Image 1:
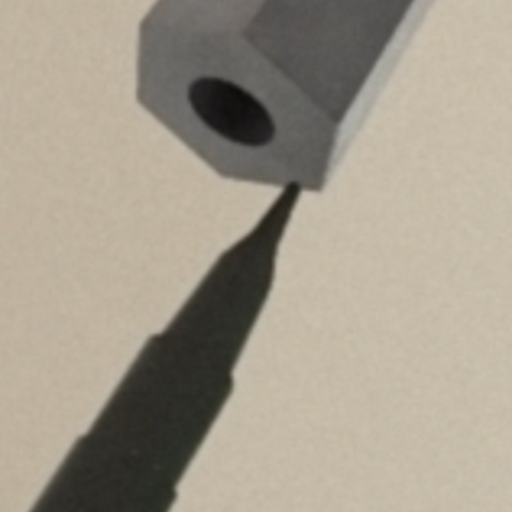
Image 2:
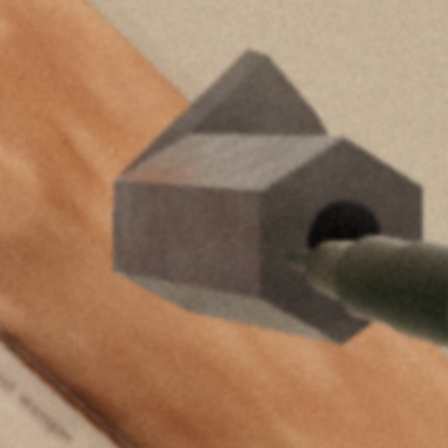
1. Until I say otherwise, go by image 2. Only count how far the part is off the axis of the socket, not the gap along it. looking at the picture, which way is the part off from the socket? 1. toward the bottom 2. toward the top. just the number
1

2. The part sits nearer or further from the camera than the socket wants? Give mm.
Nearer, 10 mm.

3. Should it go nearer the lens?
No

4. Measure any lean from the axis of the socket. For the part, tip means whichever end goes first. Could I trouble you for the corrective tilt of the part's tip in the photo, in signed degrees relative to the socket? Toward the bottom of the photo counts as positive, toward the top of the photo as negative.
+2°

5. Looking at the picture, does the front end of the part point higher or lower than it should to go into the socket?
higher
